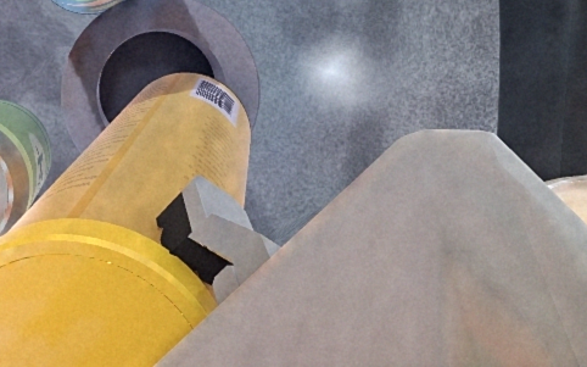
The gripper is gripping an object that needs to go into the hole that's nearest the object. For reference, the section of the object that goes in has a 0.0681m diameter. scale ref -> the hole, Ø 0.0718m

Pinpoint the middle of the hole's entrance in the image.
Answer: (162, 93)
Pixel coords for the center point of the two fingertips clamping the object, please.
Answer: (95, 303)
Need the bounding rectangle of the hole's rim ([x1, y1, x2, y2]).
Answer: [96, 28, 226, 158]
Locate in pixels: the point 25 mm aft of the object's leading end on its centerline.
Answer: (181, 147)
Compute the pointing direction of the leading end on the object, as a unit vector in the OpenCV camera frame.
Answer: [0.12, -0.19, 0.98]
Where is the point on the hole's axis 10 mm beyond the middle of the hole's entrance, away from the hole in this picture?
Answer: (163, 94)
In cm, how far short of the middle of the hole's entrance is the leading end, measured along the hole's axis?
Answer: Unclear from nearly end-on: roughly 0.50 to 4.00 cm. A side view would help.
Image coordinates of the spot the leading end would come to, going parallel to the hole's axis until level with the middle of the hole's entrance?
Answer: (185, 131)
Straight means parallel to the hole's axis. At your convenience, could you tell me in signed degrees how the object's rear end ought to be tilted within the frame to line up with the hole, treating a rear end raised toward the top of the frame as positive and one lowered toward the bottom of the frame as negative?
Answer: +9°
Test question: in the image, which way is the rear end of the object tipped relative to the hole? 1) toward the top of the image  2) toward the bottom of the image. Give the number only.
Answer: 2
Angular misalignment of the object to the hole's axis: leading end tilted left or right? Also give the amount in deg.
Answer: 14° right
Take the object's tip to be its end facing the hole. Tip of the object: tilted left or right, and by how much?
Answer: Right by 14°
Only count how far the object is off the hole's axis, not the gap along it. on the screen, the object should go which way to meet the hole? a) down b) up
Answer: b
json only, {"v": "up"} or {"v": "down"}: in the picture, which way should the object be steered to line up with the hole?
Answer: {"v": "up"}
